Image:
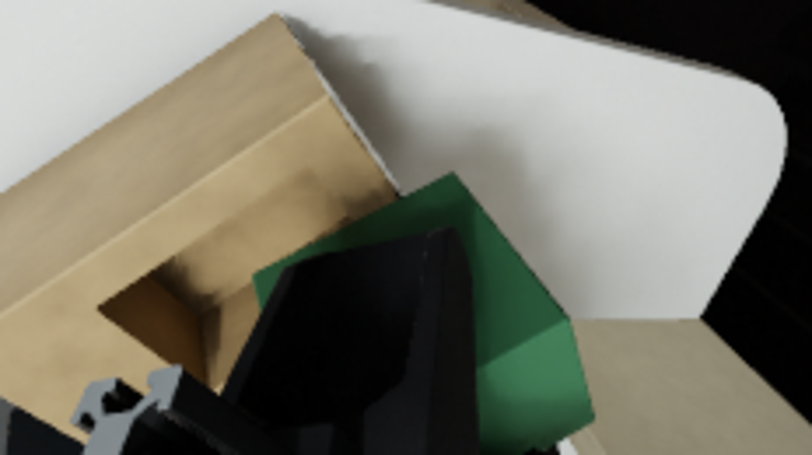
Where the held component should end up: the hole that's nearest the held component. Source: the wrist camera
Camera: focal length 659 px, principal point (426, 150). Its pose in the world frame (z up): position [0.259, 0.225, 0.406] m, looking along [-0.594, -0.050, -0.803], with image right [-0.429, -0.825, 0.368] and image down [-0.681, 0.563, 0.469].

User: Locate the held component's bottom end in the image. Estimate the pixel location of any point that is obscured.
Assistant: (378, 269)

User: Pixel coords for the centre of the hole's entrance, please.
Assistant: (254, 286)

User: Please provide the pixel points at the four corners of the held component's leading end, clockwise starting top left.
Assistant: (249, 272), (453, 169), (487, 266), (309, 361)

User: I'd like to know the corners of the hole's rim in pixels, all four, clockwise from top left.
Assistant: (93, 308), (307, 164), (390, 267), (208, 393)

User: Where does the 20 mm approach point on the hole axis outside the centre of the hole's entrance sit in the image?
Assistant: (274, 364)

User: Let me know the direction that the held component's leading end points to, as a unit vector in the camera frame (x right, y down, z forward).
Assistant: [-0.37, -0.48, 0.80]

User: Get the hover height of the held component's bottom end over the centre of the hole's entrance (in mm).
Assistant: 10.4 mm

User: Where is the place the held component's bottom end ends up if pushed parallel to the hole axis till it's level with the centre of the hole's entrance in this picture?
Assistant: (362, 236)

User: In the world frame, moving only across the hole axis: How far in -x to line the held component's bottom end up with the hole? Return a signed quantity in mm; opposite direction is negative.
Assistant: -4.6

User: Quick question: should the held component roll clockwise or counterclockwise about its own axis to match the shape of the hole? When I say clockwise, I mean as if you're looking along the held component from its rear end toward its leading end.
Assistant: Counterclockwise

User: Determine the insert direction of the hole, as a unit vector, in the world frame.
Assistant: [0.00, 0.00, -1.00]

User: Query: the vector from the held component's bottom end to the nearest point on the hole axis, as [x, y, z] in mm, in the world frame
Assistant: [4.6, 21.3, 0.0]

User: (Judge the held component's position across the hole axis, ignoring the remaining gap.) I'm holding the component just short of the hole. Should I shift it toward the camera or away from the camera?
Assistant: I should shift it away from the camera.

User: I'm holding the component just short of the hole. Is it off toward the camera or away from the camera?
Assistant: It's off toward the camera.

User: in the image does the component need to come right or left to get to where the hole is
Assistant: left

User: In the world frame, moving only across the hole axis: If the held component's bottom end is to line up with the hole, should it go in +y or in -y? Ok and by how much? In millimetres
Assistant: +y, 21.3 mm

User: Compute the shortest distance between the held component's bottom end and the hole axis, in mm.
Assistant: 21.8 mm
